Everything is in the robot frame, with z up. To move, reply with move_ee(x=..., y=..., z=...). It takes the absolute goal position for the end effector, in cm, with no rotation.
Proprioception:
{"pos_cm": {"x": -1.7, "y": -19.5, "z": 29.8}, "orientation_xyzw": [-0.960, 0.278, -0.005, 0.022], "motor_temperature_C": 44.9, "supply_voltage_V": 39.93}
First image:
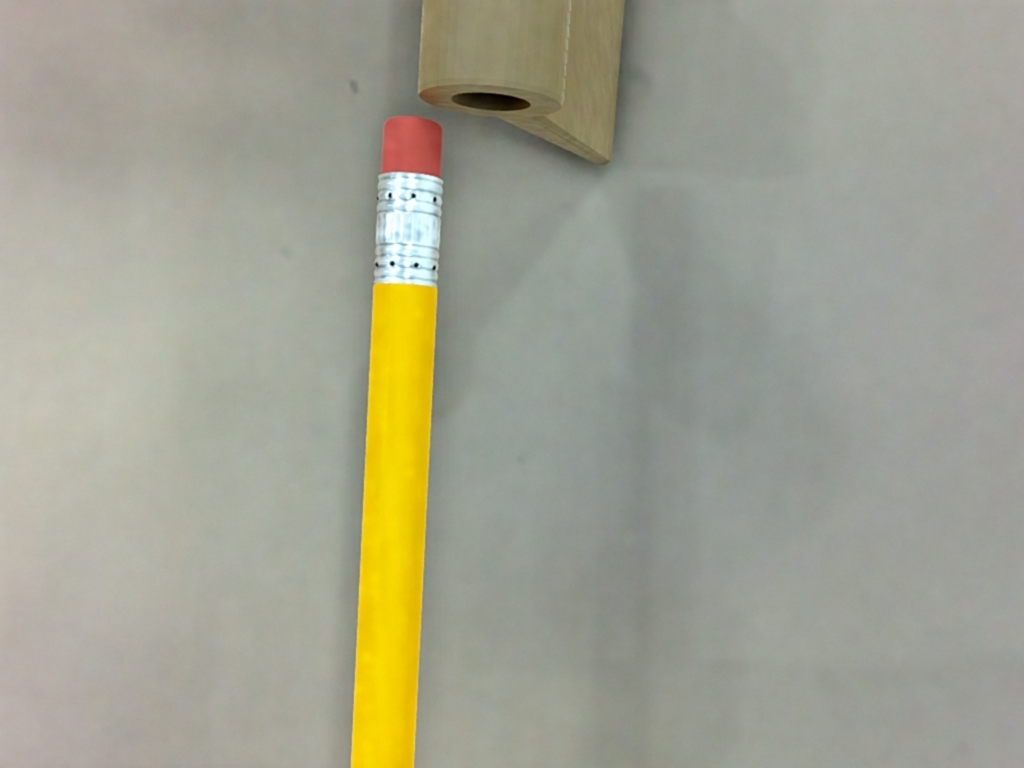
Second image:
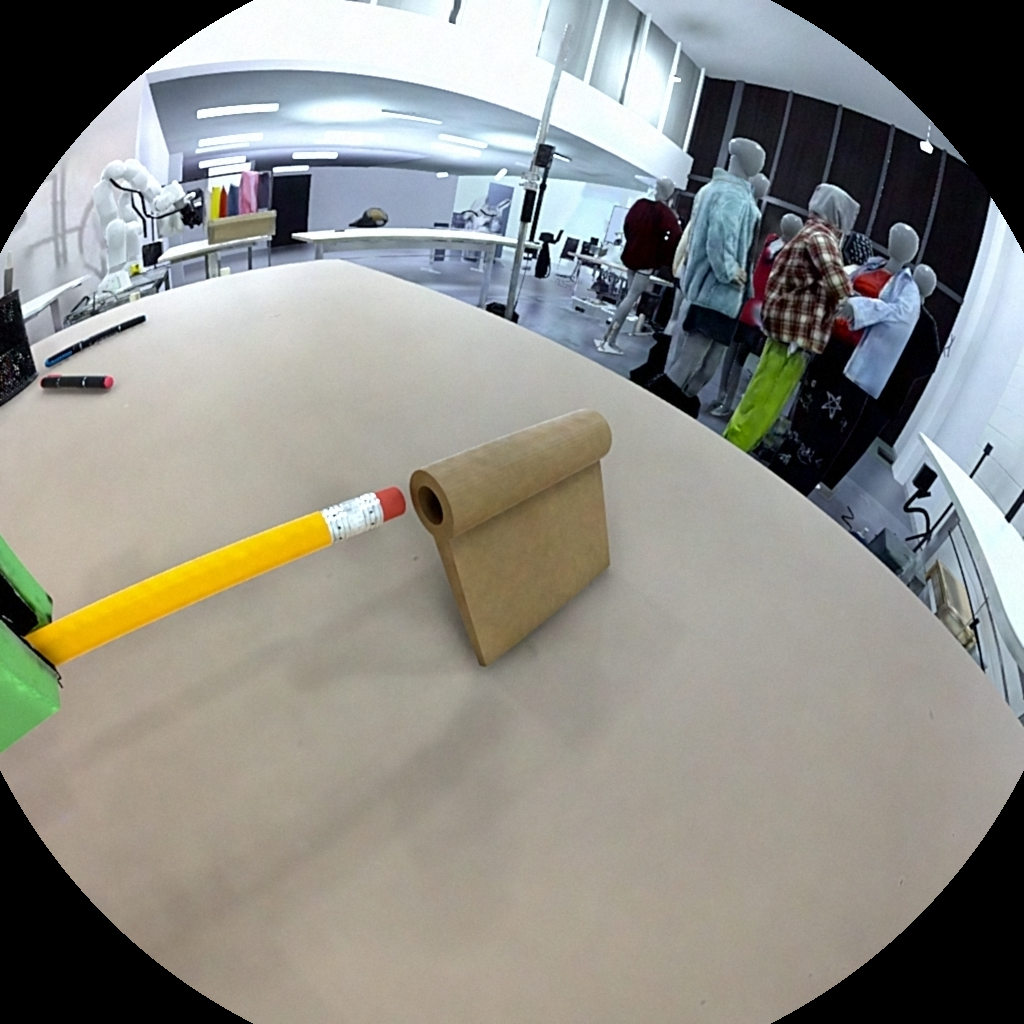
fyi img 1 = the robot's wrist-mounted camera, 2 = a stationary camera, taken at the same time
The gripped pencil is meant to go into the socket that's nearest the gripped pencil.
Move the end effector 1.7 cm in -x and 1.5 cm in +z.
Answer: move_ee(x=-3.4, y=-19.5, z=31.3)

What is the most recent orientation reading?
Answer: [-0.960, 0.278, -0.005, 0.022]
